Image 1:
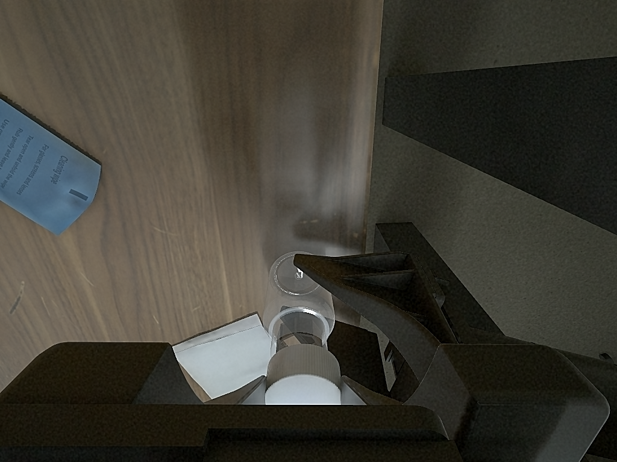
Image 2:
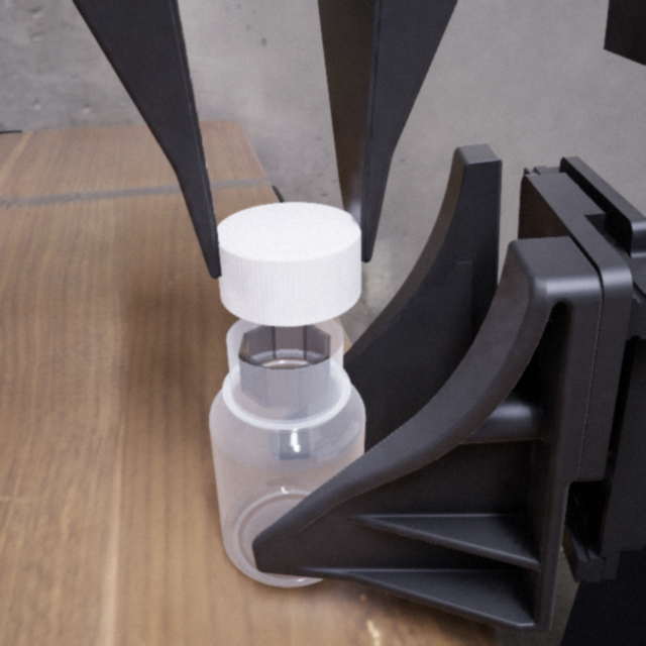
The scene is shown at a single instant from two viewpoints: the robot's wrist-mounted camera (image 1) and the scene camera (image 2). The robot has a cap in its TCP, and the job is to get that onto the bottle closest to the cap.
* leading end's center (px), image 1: x=303, y=370
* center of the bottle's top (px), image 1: x=298, y=350
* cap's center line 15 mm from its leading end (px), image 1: x=303, y=397
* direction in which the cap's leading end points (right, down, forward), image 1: [-0.01, -0.43, 0.90]
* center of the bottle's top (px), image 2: x=285, y=343
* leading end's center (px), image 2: x=291, y=290
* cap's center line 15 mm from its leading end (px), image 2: x=288, y=238
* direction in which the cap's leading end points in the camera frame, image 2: [0.02, 0.86, 0.52]
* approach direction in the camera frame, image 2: [0.00, 0.86, 0.51]
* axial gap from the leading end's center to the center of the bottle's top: 15.2 mm
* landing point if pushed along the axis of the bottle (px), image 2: x=292, y=339
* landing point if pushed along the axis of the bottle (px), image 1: x=303, y=347

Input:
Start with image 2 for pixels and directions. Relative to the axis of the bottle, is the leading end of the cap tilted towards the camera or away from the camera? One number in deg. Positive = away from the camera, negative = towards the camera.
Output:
0

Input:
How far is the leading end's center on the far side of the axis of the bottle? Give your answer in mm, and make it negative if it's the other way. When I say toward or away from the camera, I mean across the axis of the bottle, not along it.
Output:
2.2

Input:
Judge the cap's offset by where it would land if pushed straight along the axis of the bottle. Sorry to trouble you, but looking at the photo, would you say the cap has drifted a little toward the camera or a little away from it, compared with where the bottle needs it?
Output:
away

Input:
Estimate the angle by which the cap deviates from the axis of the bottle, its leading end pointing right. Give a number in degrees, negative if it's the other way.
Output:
1

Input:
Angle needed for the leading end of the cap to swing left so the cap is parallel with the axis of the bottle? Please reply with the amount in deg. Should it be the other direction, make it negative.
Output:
1

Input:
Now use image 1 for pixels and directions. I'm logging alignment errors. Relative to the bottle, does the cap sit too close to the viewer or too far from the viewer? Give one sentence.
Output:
It sits too close to the viewer.

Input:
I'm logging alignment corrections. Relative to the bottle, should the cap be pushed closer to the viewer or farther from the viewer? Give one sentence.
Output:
It should be pushed farther from the viewer.
